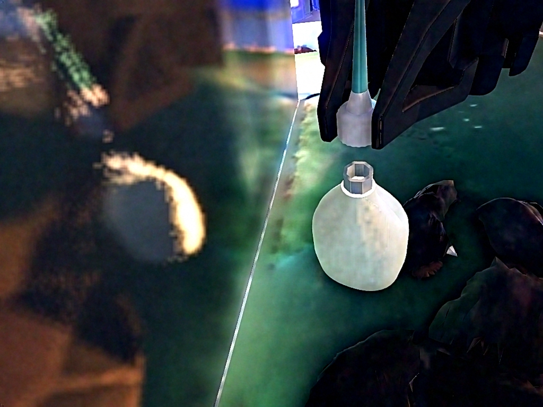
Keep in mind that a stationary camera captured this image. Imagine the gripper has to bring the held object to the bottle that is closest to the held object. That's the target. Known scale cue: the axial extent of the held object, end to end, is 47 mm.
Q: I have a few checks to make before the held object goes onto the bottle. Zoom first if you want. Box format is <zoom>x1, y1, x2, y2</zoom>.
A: <zoom>270, 0, 490, 220</zoom>
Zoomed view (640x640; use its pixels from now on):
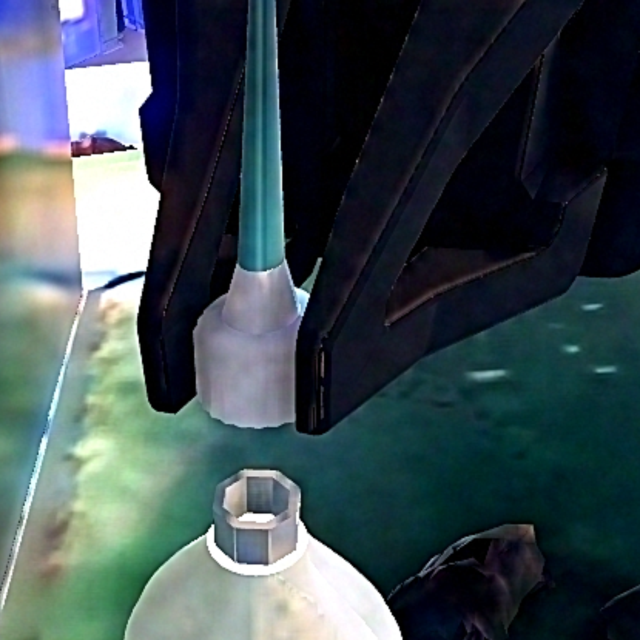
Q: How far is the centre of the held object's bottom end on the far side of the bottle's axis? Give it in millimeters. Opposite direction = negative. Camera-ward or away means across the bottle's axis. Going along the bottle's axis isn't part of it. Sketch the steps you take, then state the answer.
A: Bottom at (260, 388), bottle at (256, 498)
Gap along the axis ≈ 17.4 mm
Pushed straight on, it lands at (261, 485)
Its miss has a component of 12.9 px away from the camera
Scale that way ≈ 5.0 px/mm
Offset = 12.9 / 5.0 = 2.6 mm
Answer: 2.6
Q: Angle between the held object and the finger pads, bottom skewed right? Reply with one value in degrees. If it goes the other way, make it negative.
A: -1
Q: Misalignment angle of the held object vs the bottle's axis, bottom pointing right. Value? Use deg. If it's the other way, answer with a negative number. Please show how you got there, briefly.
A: Bottom at (260, 388)
30 mm back along its center line: (261, 160)
If it were straight, that would be at (259, 160)
The difference has a component of 2.2 px right
At about 9.99 px/mm, that's 2.2 / 9.99 = 0.2 mm
Its rear end leans asin(0.2 / 30) = 0° that way
Answer: 0
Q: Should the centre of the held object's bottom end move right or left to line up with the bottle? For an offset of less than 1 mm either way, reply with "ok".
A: ok
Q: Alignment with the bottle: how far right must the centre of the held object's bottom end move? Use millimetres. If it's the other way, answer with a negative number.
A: -0.7
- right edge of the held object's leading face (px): (327, 384)
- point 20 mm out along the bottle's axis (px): (255, 385)
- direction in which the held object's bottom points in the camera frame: [0.20, 0.63, 0.75]
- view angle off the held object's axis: 51°
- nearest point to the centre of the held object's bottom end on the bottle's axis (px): (255, 401)
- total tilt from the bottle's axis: 0°
